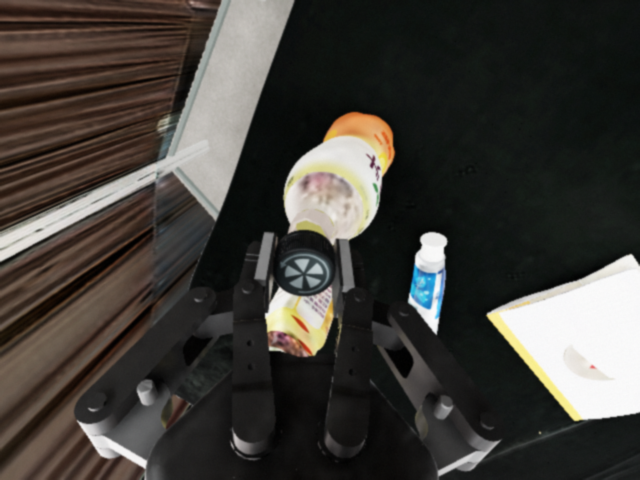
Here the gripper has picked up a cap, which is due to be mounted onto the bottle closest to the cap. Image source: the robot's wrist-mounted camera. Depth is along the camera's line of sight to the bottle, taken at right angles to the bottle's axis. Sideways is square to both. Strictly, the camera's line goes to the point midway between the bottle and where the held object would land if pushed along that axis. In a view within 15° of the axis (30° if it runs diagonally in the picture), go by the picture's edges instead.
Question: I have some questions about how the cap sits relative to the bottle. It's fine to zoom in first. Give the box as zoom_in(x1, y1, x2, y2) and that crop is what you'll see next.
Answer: zoom_in(230, 200, 340, 310)
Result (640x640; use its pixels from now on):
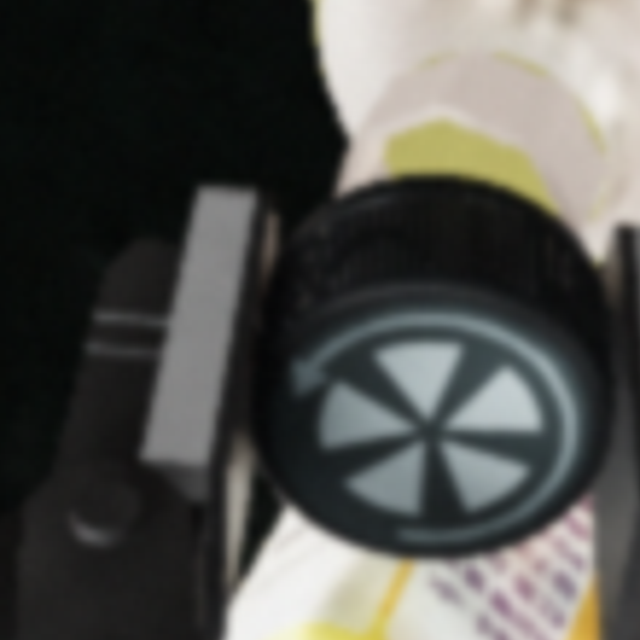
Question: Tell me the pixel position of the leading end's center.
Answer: (435, 319)
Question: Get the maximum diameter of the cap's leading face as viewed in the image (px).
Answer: 347
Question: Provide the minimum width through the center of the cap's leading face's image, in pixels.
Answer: 281
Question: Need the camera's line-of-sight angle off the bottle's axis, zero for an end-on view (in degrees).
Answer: 35
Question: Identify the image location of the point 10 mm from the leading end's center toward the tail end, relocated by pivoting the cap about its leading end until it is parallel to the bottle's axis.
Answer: (402, 381)
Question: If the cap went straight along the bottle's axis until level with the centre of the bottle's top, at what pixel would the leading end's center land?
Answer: (485, 229)
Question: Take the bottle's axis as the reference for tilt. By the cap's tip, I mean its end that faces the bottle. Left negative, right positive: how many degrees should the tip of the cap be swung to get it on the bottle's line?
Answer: 15°
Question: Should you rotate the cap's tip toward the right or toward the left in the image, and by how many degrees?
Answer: Toward the right, 15°
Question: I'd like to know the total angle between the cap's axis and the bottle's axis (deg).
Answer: 15
